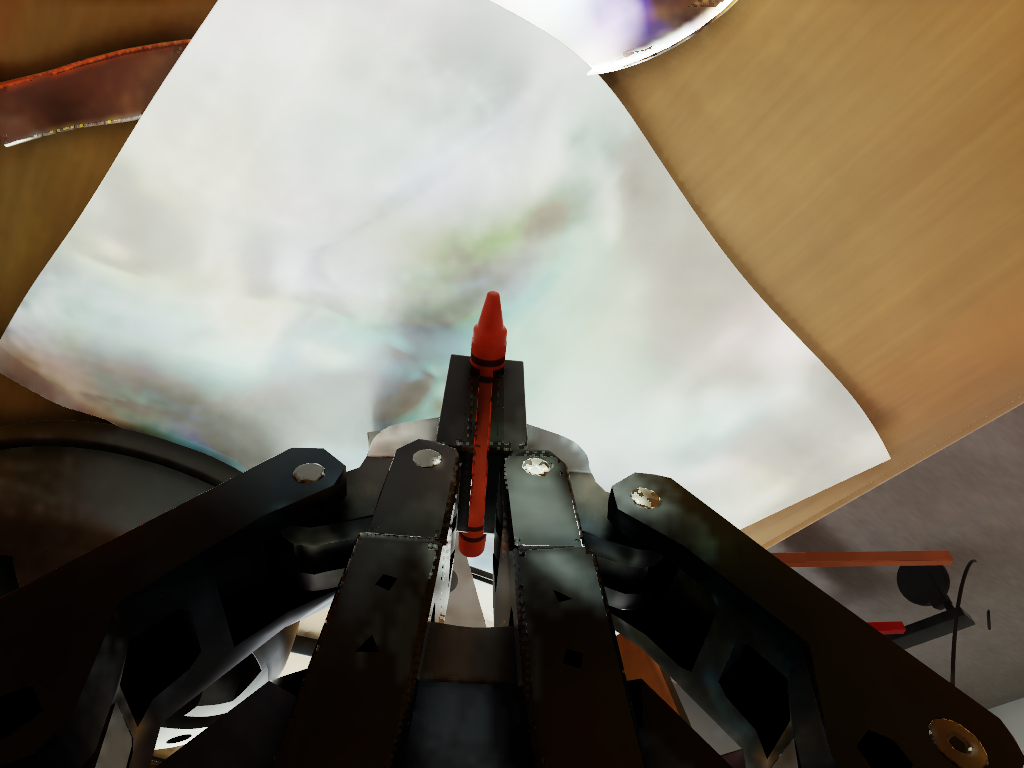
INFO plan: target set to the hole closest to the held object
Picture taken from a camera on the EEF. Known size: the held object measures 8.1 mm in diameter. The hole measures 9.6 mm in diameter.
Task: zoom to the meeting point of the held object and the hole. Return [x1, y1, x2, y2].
[400, 480, 550, 630]
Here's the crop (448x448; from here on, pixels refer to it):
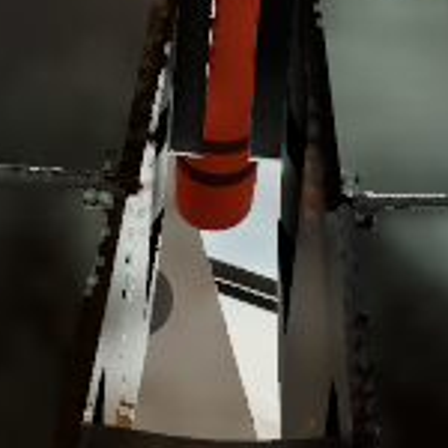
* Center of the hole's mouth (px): (127,299)
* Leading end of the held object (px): (213,202)
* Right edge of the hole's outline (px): (173,301)
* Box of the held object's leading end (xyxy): [174, 172, 252, 234]
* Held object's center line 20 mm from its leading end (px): (226,56)
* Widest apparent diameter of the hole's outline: 92 px
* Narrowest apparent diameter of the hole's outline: 82 px
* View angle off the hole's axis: 32 degrees
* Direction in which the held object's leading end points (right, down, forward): [-0.10, 0.83, 0.55]
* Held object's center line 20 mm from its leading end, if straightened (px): (224,73)
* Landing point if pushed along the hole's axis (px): (204,304)
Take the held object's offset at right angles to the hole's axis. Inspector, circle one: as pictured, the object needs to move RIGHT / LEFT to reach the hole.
Left
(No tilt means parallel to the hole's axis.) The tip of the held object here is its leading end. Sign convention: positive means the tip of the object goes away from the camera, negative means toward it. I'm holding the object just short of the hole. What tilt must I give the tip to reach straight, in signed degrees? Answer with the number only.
6
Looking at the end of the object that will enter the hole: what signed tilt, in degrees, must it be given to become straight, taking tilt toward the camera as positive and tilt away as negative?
-6°
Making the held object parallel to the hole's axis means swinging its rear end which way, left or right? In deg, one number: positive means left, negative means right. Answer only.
0
